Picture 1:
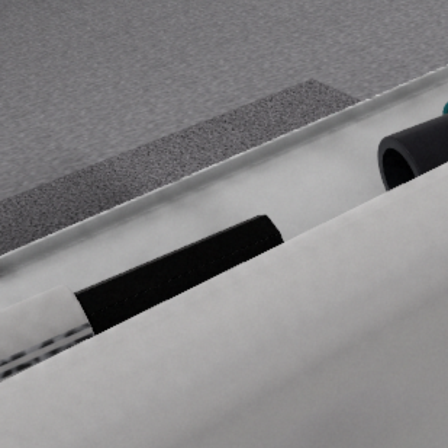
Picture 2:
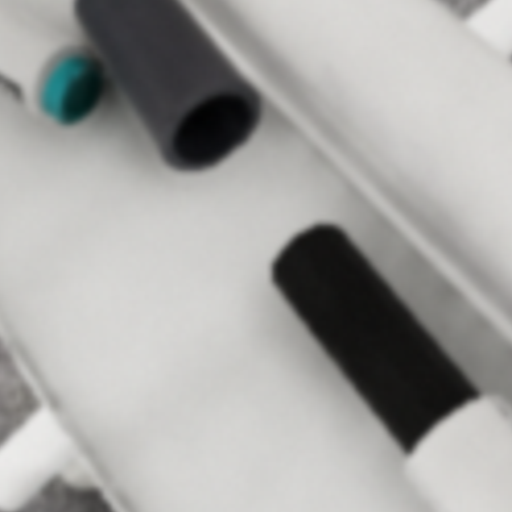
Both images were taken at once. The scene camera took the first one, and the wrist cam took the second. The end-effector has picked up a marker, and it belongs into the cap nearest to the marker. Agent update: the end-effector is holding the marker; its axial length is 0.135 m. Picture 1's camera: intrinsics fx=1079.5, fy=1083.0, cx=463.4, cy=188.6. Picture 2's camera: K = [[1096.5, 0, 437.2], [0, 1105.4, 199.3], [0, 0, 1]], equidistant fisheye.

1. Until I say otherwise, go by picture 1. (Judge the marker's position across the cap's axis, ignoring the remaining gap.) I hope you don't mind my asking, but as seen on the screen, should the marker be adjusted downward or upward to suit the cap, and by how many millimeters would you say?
Upward, 2 mm
